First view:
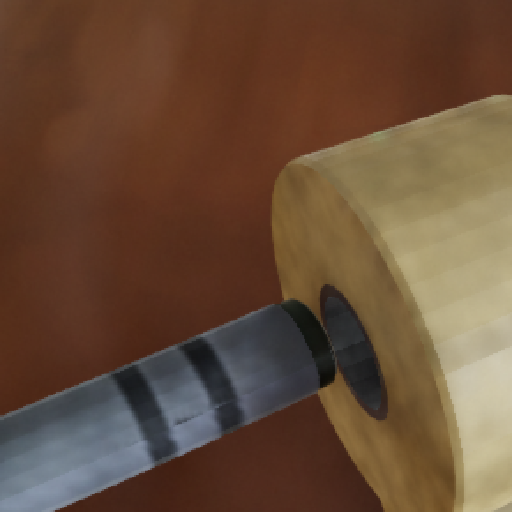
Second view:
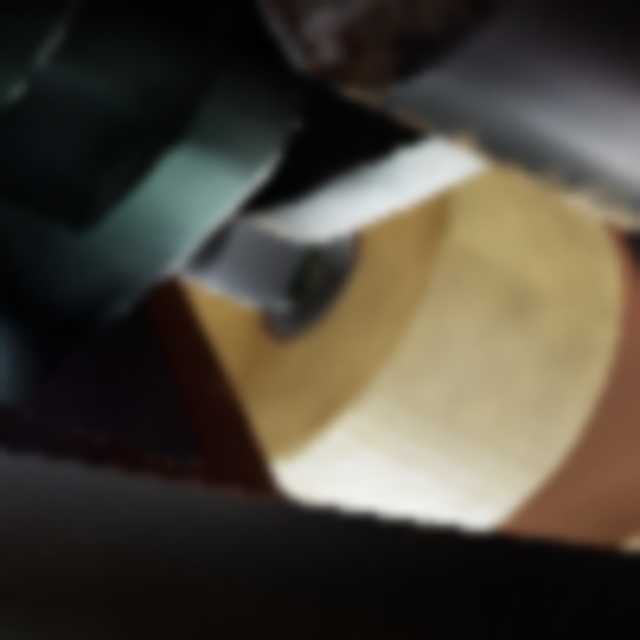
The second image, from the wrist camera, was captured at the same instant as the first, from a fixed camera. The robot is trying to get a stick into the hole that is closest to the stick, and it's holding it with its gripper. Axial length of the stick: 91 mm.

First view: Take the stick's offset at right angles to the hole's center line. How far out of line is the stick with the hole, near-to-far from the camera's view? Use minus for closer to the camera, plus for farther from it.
-1.9 mm
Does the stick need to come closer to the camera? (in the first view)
No.
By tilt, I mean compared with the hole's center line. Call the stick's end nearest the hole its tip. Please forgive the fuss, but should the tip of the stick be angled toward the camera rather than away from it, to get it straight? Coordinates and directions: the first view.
Yes
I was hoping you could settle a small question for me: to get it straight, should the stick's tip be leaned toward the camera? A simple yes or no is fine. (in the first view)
Yes
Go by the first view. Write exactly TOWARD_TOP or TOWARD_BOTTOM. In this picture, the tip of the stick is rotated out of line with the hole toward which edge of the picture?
TOWARD_TOP
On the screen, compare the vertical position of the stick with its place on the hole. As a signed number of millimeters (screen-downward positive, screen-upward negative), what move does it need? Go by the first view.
+2.1 mm
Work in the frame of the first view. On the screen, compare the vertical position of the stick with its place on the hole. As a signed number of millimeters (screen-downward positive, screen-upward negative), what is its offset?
-2.1 mm
